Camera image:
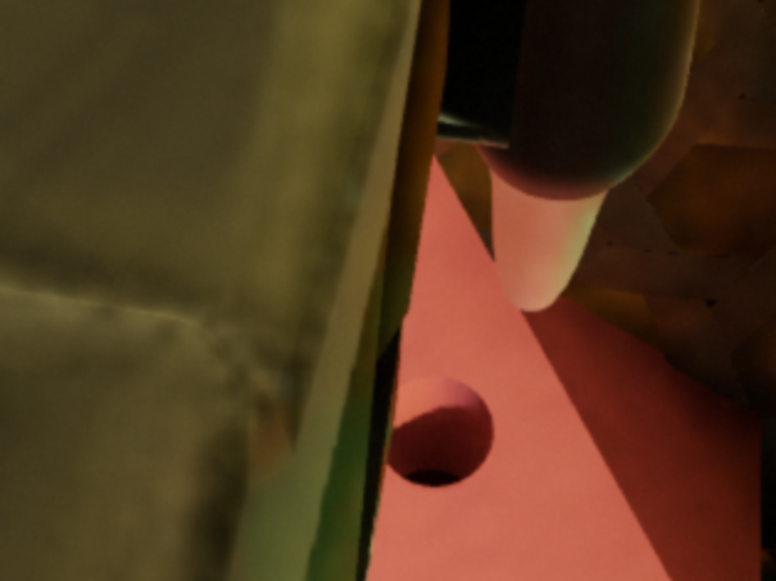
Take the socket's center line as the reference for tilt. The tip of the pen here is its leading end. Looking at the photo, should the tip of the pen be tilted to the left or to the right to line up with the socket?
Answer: To the right.

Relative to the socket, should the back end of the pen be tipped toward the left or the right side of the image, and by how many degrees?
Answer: Toward the left side, 1.9 degrees

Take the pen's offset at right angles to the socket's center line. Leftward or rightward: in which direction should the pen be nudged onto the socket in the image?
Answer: Leftward
